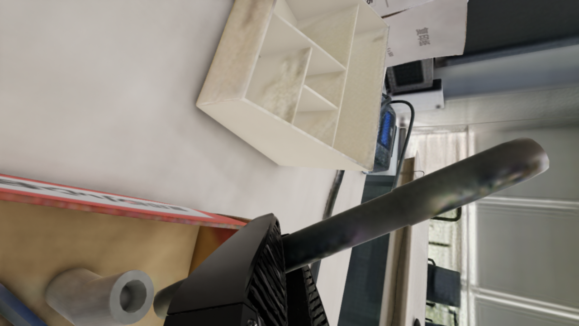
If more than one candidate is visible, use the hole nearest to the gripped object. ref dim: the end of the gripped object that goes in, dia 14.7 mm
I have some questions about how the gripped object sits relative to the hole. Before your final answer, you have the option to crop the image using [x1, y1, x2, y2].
[100, 226, 200, 326]
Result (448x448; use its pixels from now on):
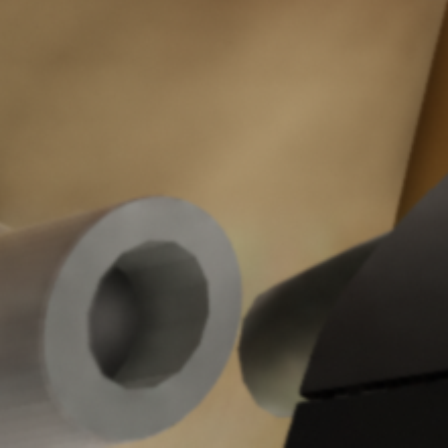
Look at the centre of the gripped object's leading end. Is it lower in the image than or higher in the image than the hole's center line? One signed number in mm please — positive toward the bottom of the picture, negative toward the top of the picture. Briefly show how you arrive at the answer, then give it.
Leading end at x=276, y=353, hole at x=151, y=312
Gap along the axis ≈ 19.6 mm
Pushed straight in, it lands at x=145, y=378
Its miss has a component of 65.3 px toward the bottom of the picture
Scale that way ≈ 9.59 px/mm
Offset = 65.3 / 9.59 = 6.8 mm
Final answer: +6.8
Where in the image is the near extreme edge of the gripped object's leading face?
x=226, y=364
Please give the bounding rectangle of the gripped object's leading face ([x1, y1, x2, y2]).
[226, 289, 322, 421]
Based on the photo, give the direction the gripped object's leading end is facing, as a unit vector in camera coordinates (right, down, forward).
[-0.89, 0.42, 0.18]
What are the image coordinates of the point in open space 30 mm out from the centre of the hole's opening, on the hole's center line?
x=352, y=269
